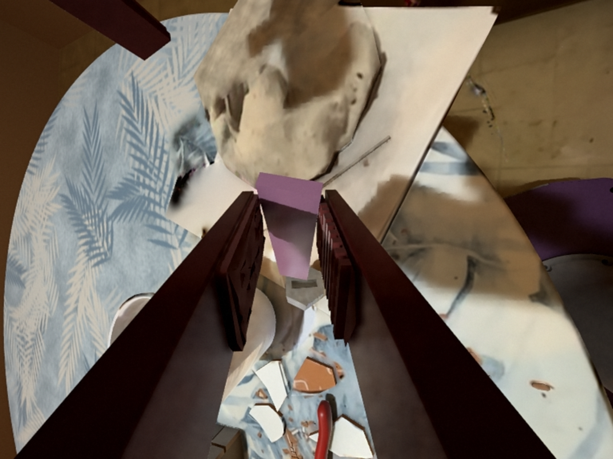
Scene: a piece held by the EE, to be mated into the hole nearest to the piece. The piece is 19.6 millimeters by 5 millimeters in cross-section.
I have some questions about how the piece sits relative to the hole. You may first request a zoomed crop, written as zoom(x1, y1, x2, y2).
zoom(250, 220, 350, 320)
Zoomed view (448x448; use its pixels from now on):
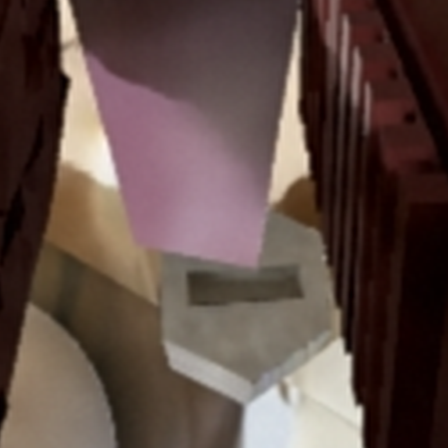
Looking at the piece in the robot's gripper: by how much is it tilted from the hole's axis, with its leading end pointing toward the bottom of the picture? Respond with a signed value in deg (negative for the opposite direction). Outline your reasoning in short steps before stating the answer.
Leading end at (199, 241)
50 mm back along its center line: (193, 125)
If it were straight, that would be at (191, 129)
The difference has a component of 3.2 px toward the top of the picture
At about 8.2 px/mm, that's 3.2 / 8.2 = 0.4 mm
Its back end leans asin(0.4 / 50) = 0° that way
=> 0
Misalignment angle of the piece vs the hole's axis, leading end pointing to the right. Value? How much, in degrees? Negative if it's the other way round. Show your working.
Leading end at (199, 241)
50 mm back along its center line: (193, 125)
If it were straight, that would be at (191, 129)
The difference has a component of 1.7 px to the right
At about 8.84 px/mm, that's 1.7 / 8.84 = 0.2 mm
Its back end leans asin(0.2 / 50) = 0° that way
=> 0
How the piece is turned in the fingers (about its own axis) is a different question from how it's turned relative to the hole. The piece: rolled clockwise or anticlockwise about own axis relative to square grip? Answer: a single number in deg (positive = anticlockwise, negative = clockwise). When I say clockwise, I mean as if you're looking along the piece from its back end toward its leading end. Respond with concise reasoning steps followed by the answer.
Across its leading end, its midline runs from (138, 230) to (259, 253)
Square in the fingers, that would run from (136, 243) to (260, 239)
So it's rolled about 13° clockwise
=> -13
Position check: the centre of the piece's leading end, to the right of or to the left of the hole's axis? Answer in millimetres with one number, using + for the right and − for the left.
-7.9
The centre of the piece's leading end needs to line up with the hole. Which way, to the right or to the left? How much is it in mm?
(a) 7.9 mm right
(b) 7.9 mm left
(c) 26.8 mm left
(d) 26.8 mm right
a
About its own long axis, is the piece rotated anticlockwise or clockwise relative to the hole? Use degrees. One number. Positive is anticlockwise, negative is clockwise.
-15
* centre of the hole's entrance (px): (244, 285)
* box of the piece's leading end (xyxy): [134, 215, 262, 268]
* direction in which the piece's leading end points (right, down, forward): [-0.04, 0.45, 0.89]
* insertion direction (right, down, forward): [-0.03, 0.44, 0.90]
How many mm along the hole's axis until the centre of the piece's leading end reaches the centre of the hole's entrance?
Can't tell exactly when looking along the axis: probably 14 to 34 mm. A side view would help.
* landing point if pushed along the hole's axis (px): (201, 278)
